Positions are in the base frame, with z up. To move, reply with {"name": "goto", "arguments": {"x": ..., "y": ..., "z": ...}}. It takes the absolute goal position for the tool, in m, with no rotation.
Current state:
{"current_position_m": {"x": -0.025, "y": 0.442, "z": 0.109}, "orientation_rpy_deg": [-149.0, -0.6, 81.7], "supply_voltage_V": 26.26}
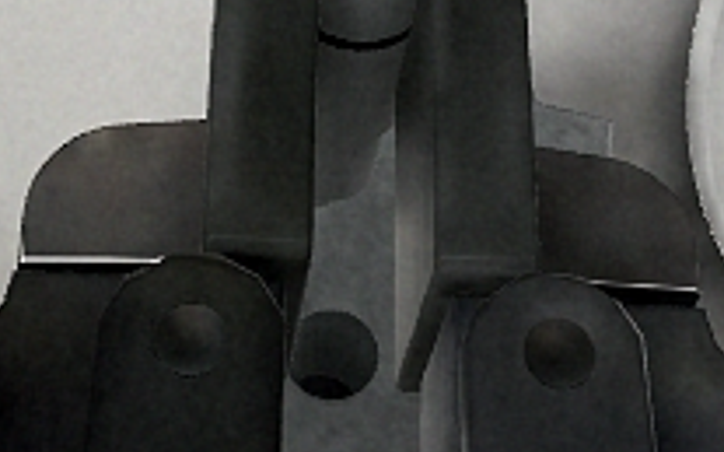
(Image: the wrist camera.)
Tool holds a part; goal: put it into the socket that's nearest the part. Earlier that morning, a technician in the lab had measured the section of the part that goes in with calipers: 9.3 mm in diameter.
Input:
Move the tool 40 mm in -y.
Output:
{"name": "goto", "arguments": {"x": -0.025, "y": 0.402, "z": 0.109}}

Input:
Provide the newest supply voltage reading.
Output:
26.26 V
